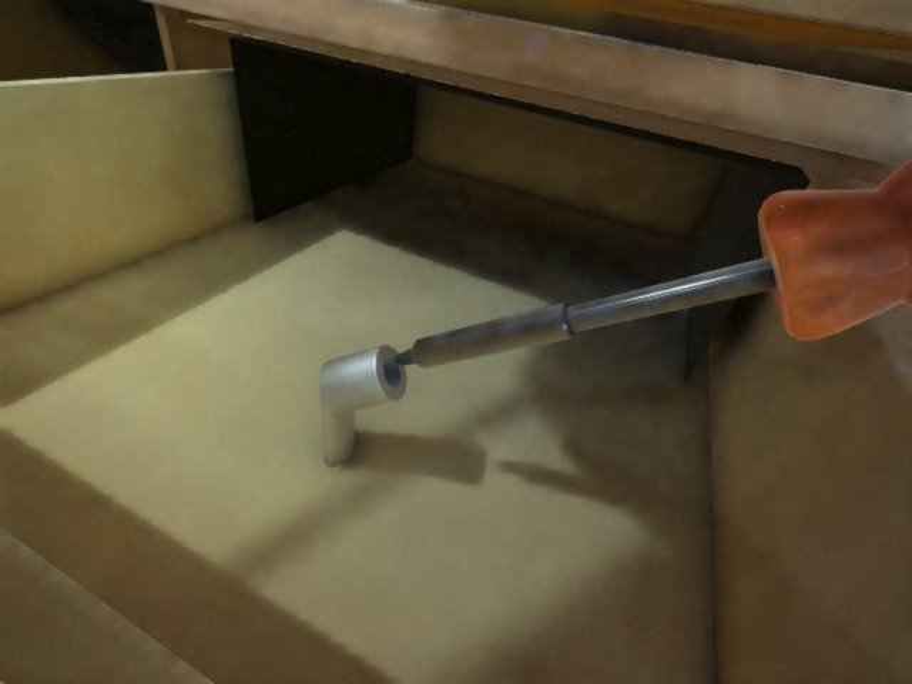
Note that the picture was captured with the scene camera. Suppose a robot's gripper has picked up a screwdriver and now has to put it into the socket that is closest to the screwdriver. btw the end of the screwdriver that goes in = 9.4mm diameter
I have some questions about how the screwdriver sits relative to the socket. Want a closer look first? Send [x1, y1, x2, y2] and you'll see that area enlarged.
[340, 270, 490, 420]
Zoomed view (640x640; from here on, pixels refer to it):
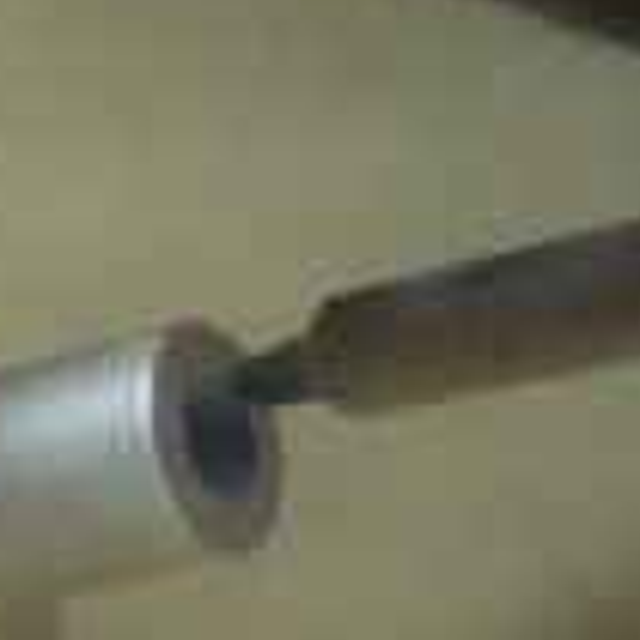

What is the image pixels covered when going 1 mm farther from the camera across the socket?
6.8

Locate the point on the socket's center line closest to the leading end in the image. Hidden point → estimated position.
(243, 430)

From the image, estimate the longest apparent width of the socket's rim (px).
133

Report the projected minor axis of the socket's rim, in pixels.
69

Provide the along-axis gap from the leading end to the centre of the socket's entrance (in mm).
2.1

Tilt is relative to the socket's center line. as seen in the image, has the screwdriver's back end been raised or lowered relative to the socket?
it's been lowered.

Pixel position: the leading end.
(229, 385)

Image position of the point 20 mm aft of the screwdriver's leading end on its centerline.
(445, 335)

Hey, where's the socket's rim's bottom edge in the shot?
(236, 501)

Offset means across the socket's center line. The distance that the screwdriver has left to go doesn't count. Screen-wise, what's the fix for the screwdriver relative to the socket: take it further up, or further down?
Take it further down on the screen.

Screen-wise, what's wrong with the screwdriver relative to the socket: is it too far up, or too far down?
It's too far up on the screen.

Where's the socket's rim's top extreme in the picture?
(203, 372)

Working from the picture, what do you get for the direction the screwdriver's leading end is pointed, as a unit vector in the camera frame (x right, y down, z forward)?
[-0.83, 0.20, 0.52]

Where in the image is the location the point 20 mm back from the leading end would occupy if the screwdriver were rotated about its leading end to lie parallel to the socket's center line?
(465, 323)

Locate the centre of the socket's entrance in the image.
(220, 436)

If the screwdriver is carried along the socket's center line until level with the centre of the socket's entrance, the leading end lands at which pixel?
(206, 391)

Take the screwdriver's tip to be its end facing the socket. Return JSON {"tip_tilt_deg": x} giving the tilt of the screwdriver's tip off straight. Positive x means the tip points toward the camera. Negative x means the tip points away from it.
{"tip_tilt_deg": -10}
